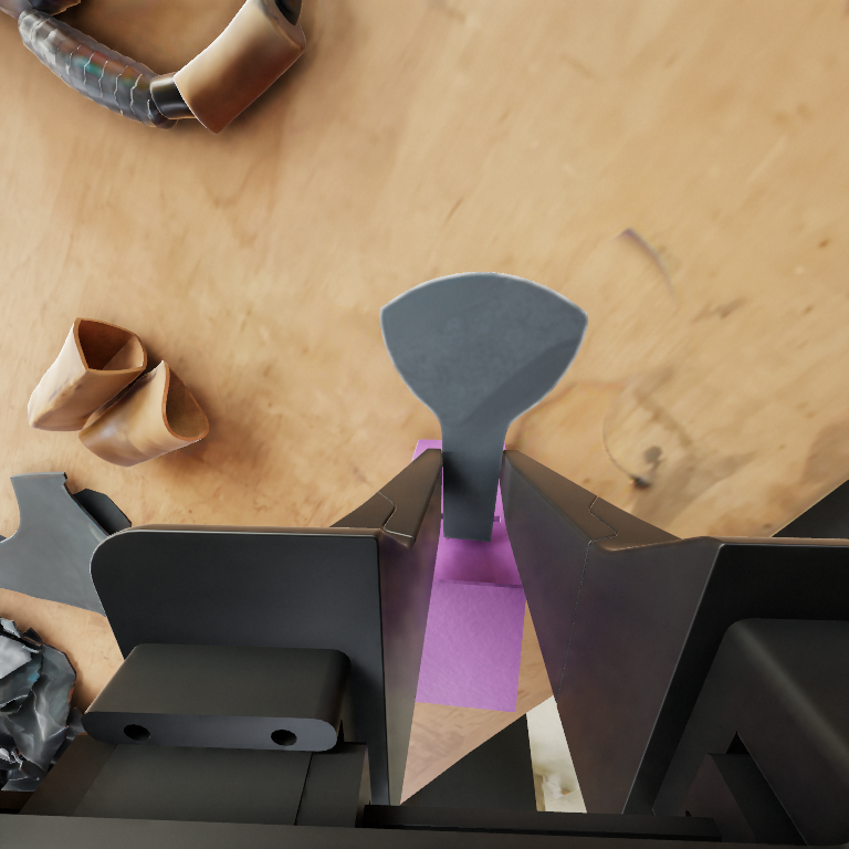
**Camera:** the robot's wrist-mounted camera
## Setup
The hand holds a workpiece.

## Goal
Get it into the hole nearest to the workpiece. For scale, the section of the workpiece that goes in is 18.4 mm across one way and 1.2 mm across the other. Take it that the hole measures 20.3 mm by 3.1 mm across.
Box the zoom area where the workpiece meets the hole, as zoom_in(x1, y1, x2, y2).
zoom_in(300, 270, 690, 660)
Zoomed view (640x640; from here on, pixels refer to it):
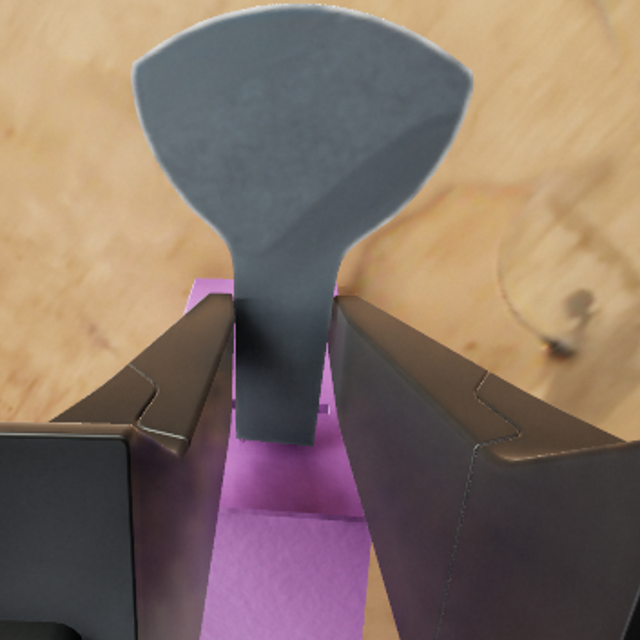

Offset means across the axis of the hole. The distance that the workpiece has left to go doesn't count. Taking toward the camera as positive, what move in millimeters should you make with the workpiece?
-11.5 mm

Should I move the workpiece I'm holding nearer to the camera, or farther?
I should move it farther.

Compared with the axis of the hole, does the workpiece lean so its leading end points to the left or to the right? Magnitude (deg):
2° left

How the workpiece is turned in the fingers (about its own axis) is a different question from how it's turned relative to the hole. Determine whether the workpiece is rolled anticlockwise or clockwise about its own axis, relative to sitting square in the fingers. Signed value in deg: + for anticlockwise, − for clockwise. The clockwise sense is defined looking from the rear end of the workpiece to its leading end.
-8
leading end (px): (274, 440)
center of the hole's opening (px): (276, 406)
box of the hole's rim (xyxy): [223, 398, 329, 413]
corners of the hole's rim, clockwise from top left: (225, 398), (328, 404), (329, 413), (223, 408)
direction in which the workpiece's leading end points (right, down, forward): [-0.01, 0.93, 0.37]
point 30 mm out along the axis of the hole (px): (279, 265)
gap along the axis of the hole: 0.7 mm
